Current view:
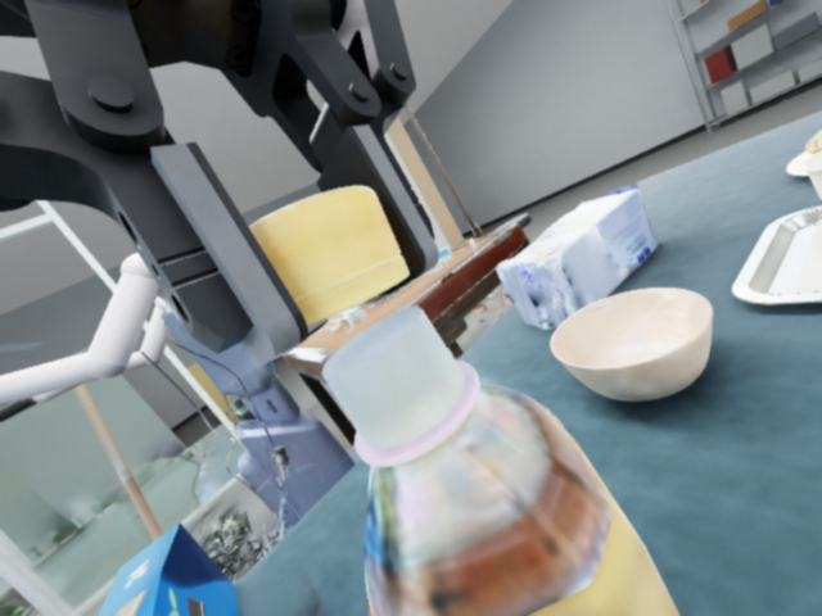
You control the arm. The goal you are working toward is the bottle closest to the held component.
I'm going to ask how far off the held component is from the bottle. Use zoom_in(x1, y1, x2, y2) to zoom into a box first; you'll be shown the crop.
zoom_in(260, 190, 520, 450)
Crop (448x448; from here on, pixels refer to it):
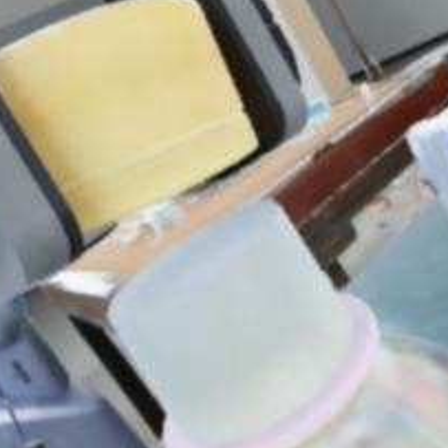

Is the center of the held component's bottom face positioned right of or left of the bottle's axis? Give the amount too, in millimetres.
0.2 mm left

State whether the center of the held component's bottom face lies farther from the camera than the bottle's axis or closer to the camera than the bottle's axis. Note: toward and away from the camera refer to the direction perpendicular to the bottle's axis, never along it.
farther

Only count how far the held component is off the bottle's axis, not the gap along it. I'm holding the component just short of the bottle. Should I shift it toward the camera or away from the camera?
I should shift it toward the camera.

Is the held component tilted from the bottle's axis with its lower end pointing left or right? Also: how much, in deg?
8° left

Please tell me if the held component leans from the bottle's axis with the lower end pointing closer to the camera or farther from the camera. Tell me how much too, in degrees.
1° closer
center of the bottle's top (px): [193, 254]
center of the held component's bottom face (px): [150, 192]
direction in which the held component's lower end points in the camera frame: [0.39, 0.90, 0.18]
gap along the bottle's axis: 9.9 mm
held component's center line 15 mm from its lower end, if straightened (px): [86, 95]
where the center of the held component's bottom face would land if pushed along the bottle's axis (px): [189, 251]
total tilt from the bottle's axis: 8°
